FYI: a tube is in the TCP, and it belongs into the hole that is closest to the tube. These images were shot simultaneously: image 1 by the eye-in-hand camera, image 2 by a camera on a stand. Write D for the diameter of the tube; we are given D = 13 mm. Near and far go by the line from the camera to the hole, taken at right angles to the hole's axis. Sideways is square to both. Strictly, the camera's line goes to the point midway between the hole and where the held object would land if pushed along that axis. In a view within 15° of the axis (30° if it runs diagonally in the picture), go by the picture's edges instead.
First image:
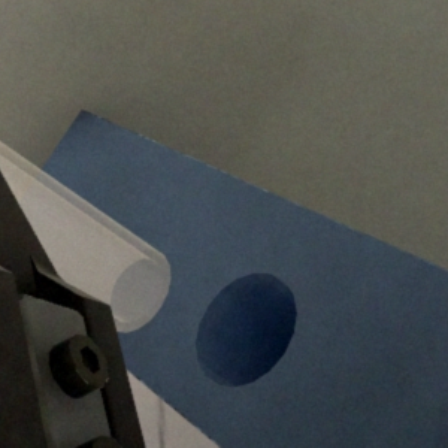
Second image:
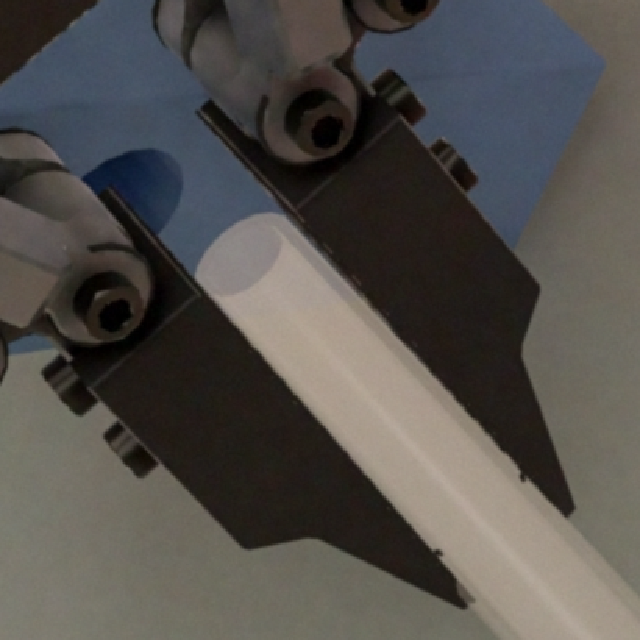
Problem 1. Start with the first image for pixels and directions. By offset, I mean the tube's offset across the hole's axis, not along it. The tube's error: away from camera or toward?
Away from the camera.
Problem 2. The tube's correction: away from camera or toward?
Toward the camera.
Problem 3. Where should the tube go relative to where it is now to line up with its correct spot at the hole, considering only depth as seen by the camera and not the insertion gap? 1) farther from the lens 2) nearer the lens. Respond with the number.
2
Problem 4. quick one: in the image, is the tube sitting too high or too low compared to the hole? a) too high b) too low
b
